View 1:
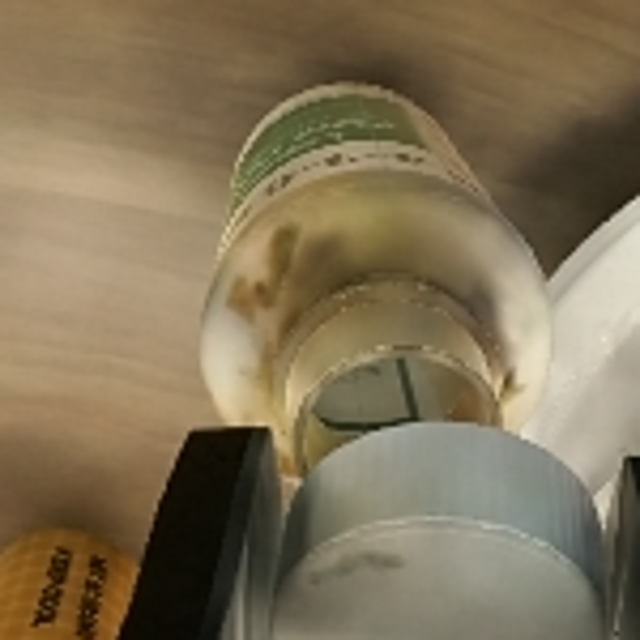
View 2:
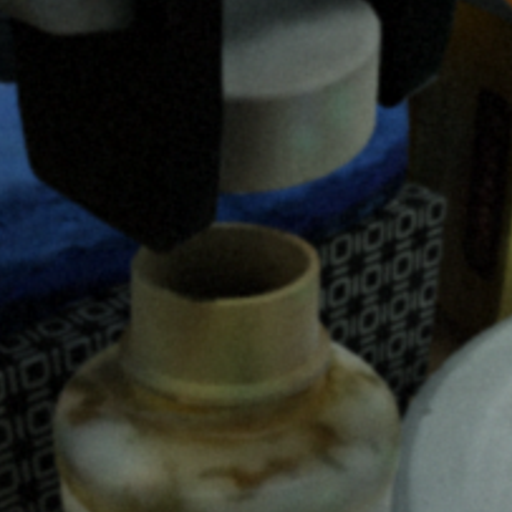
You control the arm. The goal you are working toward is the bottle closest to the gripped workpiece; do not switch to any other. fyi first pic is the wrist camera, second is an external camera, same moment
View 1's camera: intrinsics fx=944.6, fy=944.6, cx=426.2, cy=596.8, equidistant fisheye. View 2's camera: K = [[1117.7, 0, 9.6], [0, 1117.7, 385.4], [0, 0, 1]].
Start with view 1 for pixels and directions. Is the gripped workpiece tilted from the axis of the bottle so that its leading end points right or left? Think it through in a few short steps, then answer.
Leading end at (442, 544)
10 mm back along its center line: (438, 634)
If it were straight, that would be at (461, 621)
The difference has a component of 25.0 px left
At about 12.73 px/mm, that's 25.0 / 12.73 = 2.0 mm
Its tail end leans asin(2.0 / 10) = 12° that way, so its leading end points right
Answer: Right

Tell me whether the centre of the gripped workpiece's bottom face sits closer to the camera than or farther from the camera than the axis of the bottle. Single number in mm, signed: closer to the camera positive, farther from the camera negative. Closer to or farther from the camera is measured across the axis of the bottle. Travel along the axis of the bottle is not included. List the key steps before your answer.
View 1: leading end at (442, 544), bottle at (399, 443)
View 2: leading end at (242, 121), bottle at (223, 259)
Let g be the gap along the axis, d the offset away from view 1's camera, and s the offset to the right in view 1
s ≈ 1.9 mm
In view 1 it looks 9.3 mm out along the axis: 0.52 g + 0.85 d - 0.02 s = 9.3
In view 2 it looks 14.8 mm out along the axis: 0.9 g - 0.22 d + 0.38 s = 14.8
Solving: g = 15.9 mm, d = 1.2 mm
Answer: -1.2

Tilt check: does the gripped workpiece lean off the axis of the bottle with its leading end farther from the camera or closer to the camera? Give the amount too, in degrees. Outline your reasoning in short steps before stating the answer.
If it were straight, the gripped workpiece would be seen about 38° from end-on
It's seen about 45° from end-on
Its tail end leans 45 - 38 = 7° farther from the camera, so its leading end points closer to the camera
Answer: 7 degrees closer

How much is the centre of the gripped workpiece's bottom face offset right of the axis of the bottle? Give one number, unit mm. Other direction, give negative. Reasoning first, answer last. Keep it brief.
Leading end at (442, 544), bottle at (399, 443)
Gap along the axis ≈ 15.9 mm
Pushed straight on, it lands at (419, 448)
Its miss has a component of 18.8 px right
Scale that way ≈ 10.08 px/mm
Offset = 18.8 / 10.08 = 1.9 mm
Answer: 1.9
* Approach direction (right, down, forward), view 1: [-0.13, -0.64, 0.75]
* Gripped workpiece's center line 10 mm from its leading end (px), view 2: (243, 36)
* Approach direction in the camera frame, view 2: [0.09, 0.85, 0.52]
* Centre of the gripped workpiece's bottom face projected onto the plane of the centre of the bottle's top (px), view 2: (240, 255)
